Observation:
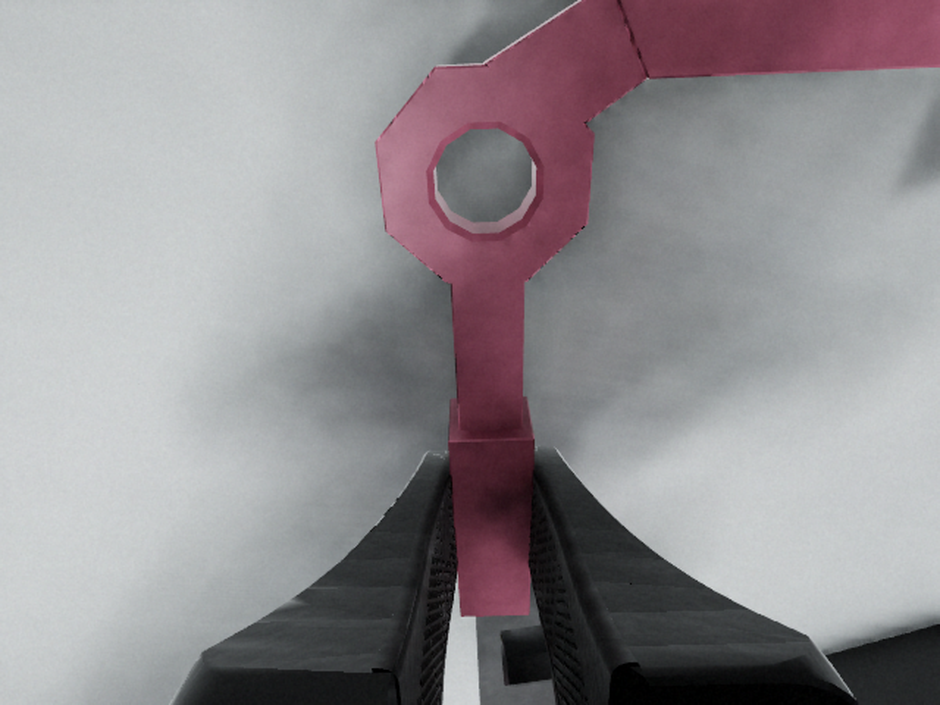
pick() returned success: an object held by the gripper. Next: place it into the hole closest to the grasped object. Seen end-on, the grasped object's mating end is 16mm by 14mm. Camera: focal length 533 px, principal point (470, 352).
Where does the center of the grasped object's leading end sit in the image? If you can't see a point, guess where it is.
(493, 590)
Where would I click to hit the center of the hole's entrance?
(532, 652)
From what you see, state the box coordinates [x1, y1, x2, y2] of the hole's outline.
[499, 622, 569, 685]
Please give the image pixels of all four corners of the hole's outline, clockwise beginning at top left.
(499, 631), (558, 622), (569, 676), (504, 685)
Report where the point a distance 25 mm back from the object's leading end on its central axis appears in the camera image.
(492, 516)
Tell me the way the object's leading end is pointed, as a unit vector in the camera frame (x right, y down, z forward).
[0.04, 0.87, 0.50]
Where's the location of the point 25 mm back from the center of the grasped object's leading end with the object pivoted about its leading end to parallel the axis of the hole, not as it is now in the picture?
(475, 518)
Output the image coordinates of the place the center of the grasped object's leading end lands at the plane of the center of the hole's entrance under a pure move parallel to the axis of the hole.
(510, 654)
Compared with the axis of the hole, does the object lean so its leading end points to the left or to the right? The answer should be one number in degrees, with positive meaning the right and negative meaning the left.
-8
